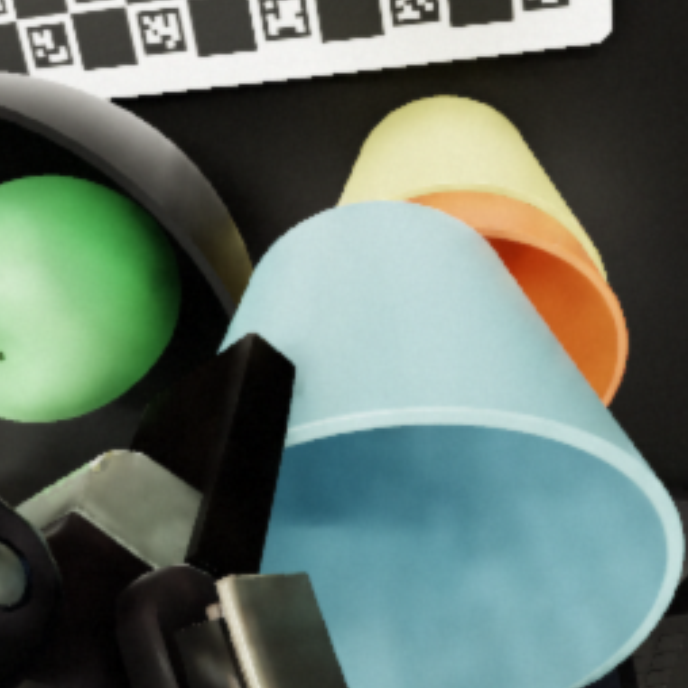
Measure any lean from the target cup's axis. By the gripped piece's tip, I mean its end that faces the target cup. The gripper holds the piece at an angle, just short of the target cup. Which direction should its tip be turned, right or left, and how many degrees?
Right, 5 degrees
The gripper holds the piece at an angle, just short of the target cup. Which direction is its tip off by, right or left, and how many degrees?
Left, 5 degrees
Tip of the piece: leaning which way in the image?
Left
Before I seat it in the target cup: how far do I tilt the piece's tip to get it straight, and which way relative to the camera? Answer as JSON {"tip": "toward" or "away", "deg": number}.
{"tip": "toward", "deg": 4}
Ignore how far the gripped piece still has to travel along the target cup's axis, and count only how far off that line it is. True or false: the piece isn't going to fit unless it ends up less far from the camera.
False
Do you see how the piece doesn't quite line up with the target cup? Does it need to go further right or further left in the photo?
It needs to go further right.
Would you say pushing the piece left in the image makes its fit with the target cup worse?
Yes
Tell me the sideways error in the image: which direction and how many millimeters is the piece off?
Left, 18 mm
